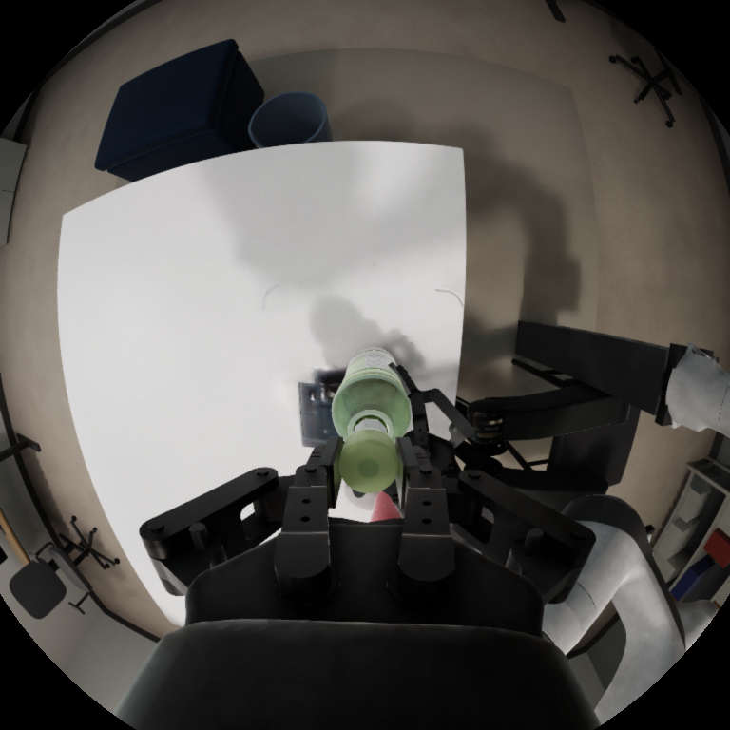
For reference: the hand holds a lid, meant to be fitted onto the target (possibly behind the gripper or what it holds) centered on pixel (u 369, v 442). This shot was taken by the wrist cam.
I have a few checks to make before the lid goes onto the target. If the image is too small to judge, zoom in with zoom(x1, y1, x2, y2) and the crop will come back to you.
zoom(320, 370, 450, 500)
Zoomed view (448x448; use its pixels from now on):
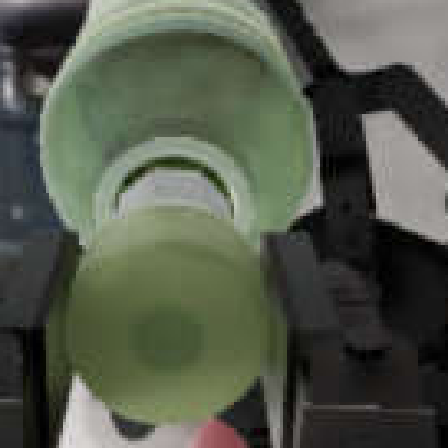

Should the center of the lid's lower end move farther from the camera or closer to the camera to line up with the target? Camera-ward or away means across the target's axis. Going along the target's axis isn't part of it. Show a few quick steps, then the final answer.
Leading end at (169, 292), target at (171, 251)
Gap along the axis ≈ 36.8 mm
Pushed straight on, it lands at (173, 197)
Its miss has a component of 54.3 px closer to the camera
Scale that way ≈ 4.74 px/mm
Offset = 54.3 / 4.74 = 11.5 mm
Final answer: Farther

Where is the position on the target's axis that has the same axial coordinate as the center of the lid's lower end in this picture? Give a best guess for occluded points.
(167, 354)

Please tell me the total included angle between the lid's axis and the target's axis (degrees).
8
